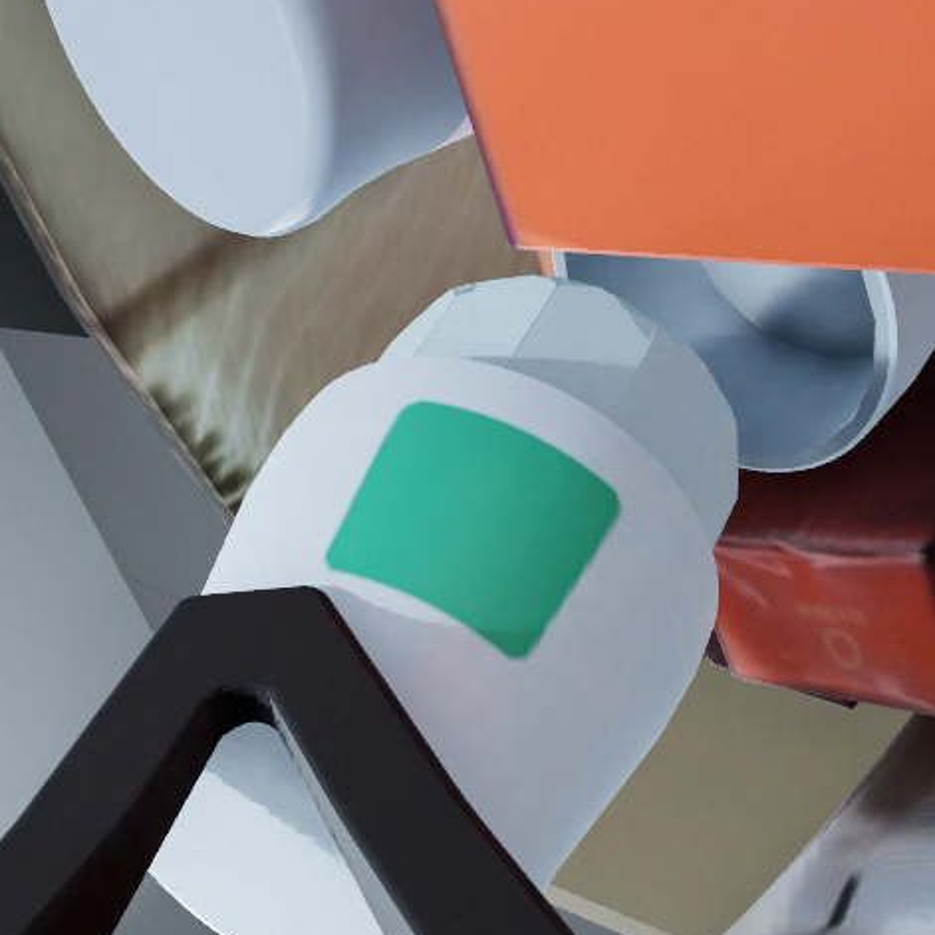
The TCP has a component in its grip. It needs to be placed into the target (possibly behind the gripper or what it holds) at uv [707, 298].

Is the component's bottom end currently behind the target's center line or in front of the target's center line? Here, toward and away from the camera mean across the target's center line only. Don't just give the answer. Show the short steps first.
Leading end at (559, 431), target at (707, 298)
Gap along the axis ≈ 28.2 mm
Pushed straight in, it lands at (700, 313)
Its miss has a component of 15.0 px away from the viewer
Scale that way ≈ 5.43 px/mm
Offset = 15.0 / 5.43 = 2.8 mm
Answer: Behind

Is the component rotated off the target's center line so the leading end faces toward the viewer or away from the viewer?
Away

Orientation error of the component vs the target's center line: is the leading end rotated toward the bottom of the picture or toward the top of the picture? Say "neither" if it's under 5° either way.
Up

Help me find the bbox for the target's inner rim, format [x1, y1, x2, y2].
[564, 119, 874, 455]

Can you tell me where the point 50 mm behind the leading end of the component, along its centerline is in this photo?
(384, 724)

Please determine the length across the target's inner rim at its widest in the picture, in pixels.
374 px

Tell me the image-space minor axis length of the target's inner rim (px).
267 px

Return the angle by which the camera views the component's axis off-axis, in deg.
46°

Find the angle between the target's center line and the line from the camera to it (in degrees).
49°
